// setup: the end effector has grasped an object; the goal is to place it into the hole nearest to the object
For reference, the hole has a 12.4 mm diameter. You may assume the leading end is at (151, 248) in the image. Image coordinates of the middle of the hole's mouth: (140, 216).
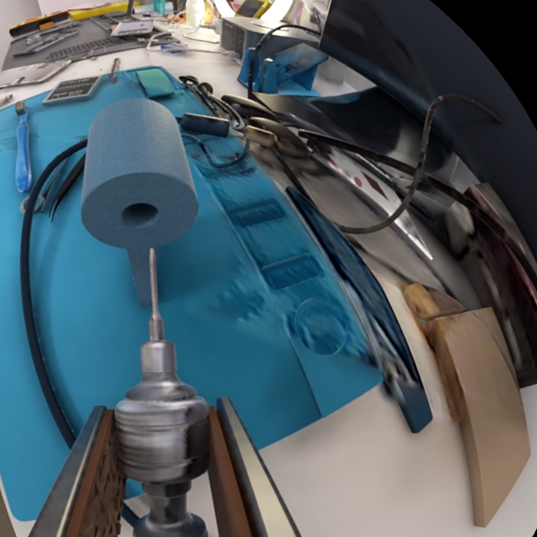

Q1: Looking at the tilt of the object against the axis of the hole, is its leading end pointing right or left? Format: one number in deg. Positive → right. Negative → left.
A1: 2
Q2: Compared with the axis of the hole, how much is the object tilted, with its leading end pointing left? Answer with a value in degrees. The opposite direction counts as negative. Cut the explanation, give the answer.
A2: -2
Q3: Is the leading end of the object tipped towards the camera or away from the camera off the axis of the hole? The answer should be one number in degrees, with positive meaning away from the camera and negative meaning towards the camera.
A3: -14
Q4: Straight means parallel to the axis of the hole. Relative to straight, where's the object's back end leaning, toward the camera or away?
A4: It's leaning away from the camera.
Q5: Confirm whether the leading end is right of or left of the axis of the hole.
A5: Right
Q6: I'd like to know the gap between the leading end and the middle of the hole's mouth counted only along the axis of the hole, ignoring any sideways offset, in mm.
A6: 15.3 mm
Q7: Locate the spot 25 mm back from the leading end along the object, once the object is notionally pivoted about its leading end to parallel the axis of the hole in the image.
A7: (160, 331)
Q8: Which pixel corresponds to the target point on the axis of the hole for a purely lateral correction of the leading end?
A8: (143, 255)
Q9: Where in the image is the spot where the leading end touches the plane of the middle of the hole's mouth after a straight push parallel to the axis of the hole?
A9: (147, 208)
